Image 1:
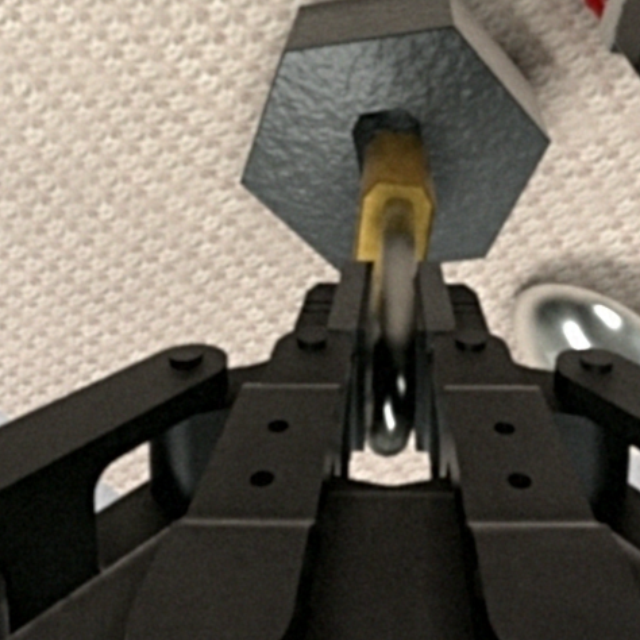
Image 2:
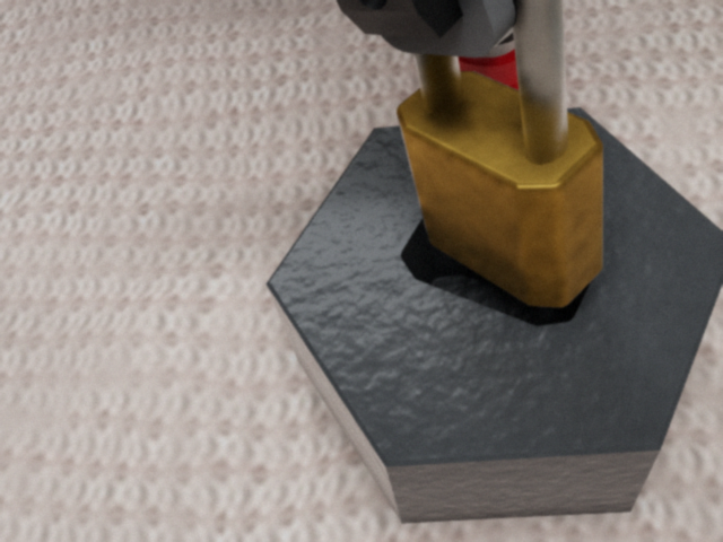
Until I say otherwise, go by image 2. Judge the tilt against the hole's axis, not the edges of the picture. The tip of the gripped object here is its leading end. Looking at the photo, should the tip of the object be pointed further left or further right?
It should be pointed further left.
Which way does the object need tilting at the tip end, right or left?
Left
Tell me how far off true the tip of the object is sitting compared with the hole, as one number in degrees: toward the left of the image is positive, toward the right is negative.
-6°
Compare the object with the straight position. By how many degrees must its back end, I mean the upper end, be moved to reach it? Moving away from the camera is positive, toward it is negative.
-5°
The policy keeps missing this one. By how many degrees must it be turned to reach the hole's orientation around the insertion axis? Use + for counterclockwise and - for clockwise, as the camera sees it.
17°
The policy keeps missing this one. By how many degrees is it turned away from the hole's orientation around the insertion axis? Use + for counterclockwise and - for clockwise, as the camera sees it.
-17°
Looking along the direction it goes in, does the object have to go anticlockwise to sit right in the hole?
Yes
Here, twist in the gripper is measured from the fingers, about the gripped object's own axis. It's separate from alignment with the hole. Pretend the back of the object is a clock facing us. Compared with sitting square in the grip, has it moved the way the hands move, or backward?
It has moved the way the hands move, 7°.
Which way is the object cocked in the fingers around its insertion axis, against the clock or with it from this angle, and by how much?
With the clock, 7°
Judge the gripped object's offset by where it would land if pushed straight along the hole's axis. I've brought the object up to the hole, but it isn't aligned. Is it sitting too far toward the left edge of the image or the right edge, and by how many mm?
The right edge, 2.7 mm
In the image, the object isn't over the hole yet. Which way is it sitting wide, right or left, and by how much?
Right, 2.7 mm
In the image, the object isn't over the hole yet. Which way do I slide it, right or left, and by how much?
Left, 2.7 mm
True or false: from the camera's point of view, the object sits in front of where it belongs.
True
